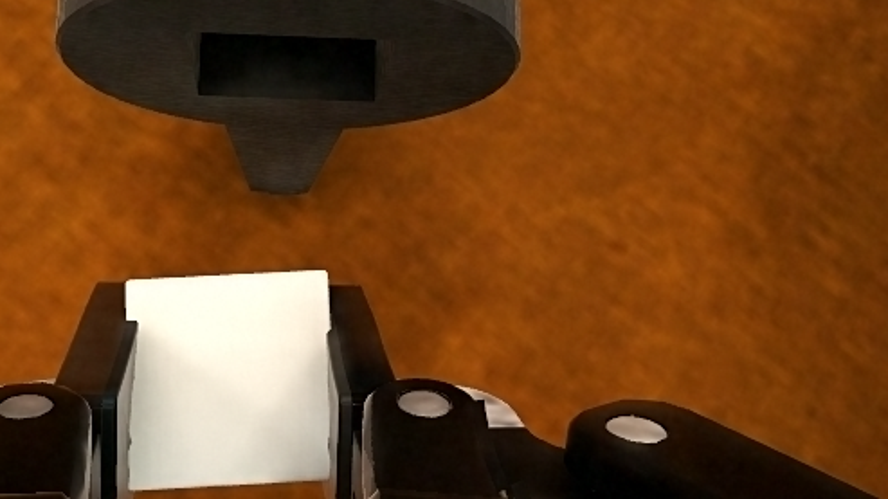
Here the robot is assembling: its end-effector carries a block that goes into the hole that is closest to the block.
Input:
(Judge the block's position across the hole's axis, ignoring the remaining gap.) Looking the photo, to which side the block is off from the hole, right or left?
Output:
Left

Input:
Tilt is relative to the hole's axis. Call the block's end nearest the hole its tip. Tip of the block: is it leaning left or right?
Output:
Left.

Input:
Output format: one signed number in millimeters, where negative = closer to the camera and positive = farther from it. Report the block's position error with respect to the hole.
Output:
8.8

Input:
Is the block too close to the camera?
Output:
No.
